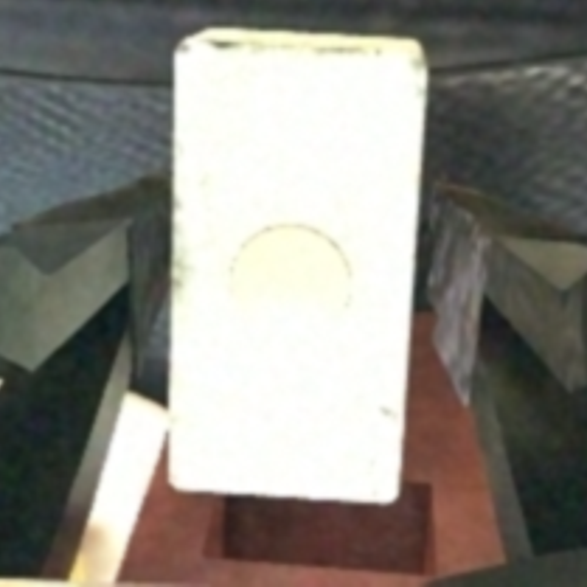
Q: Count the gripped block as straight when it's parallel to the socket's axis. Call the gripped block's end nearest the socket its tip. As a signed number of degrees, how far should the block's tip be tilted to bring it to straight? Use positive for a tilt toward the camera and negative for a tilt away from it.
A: -8°
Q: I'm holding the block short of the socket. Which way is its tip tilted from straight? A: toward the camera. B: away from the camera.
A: A
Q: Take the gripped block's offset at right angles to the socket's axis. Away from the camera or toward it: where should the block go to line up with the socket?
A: Away from it
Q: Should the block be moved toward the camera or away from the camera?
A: away from the camera
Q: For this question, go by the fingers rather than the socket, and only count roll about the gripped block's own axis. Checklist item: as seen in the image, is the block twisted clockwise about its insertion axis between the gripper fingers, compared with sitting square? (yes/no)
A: Yes
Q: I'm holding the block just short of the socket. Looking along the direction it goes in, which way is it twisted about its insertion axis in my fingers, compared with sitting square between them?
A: Clockwise
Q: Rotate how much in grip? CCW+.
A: +4°
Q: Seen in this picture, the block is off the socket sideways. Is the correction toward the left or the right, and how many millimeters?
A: Toward the right, 6.1 mm
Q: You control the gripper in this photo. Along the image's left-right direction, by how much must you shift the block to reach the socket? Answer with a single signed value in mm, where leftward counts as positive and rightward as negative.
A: -6.1 mm
